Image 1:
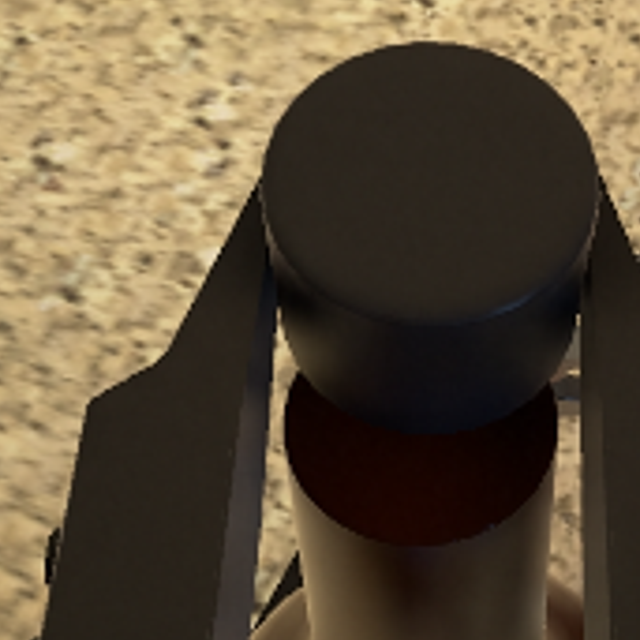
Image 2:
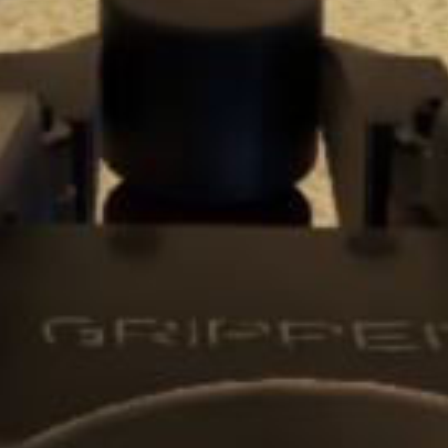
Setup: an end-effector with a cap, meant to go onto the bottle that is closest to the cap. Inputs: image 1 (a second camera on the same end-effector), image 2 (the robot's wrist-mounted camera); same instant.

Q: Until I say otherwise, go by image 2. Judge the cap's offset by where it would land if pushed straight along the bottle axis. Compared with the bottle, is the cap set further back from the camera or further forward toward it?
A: Further back
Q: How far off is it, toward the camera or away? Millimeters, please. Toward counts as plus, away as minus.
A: -12.1 mm
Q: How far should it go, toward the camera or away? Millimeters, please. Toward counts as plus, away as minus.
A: +12.1 mm
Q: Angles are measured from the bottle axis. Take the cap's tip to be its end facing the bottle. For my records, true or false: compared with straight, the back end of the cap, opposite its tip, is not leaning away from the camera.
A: True
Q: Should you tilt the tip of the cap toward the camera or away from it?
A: toward
